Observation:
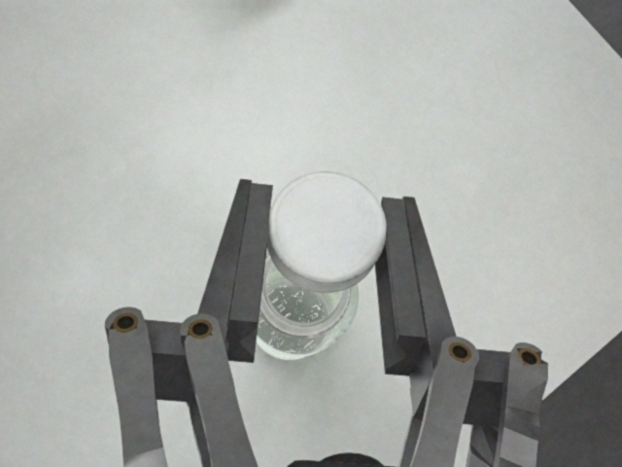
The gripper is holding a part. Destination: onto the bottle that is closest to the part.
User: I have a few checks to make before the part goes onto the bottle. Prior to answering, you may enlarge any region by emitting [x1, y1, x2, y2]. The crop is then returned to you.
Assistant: [200, 160, 440, 400]
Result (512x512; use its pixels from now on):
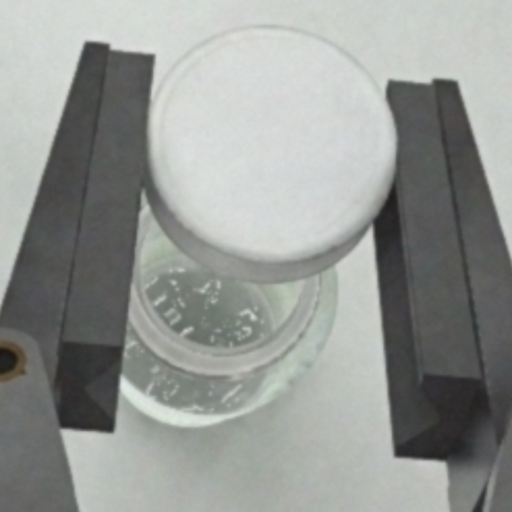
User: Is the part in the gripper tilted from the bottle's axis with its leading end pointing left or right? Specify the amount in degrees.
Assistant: left, 1°
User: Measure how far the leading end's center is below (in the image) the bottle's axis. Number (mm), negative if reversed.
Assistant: -11.9
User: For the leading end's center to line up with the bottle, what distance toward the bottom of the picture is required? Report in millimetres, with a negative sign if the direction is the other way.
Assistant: 11.9
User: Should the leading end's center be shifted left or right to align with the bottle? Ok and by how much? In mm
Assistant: left, 4.6 mm
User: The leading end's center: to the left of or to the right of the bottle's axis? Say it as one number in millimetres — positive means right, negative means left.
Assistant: 4.6
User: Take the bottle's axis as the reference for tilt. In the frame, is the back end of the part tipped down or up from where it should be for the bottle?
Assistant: up
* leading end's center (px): (263, 164)
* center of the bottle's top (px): (223, 264)
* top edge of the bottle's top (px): (223, 173)
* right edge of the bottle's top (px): (315, 265)
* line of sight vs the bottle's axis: 9°
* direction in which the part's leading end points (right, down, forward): [-0.09, 0.33, 0.94]
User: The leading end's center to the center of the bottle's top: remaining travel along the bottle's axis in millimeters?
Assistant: Unclear when looking along the axis: probably 25 to 48 mm. A look from the side would settle it.
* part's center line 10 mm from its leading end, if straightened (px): (269, 149)
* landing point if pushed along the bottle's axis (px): (247, 202)
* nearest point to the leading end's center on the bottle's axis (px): (235, 235)
